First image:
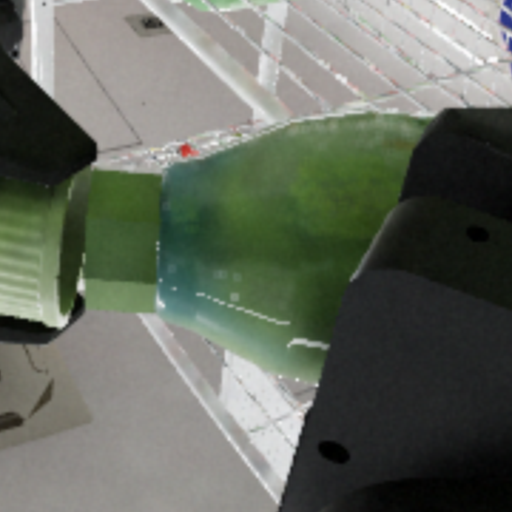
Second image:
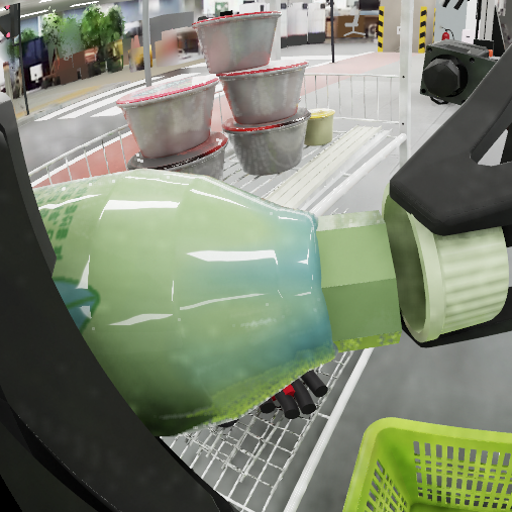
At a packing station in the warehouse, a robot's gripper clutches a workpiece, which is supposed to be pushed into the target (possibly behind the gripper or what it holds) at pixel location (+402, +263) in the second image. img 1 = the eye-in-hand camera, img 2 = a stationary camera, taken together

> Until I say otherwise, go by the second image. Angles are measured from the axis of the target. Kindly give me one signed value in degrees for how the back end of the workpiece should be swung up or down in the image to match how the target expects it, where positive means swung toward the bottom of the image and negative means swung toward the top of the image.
+3.4°
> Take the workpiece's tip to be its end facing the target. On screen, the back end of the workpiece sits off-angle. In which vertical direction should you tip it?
Down
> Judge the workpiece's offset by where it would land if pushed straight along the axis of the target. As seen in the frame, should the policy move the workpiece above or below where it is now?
Above
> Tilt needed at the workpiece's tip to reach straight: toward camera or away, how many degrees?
Away, 4.7°
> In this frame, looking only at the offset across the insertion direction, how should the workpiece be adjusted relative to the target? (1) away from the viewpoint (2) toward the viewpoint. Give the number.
2
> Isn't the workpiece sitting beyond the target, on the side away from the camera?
Yes
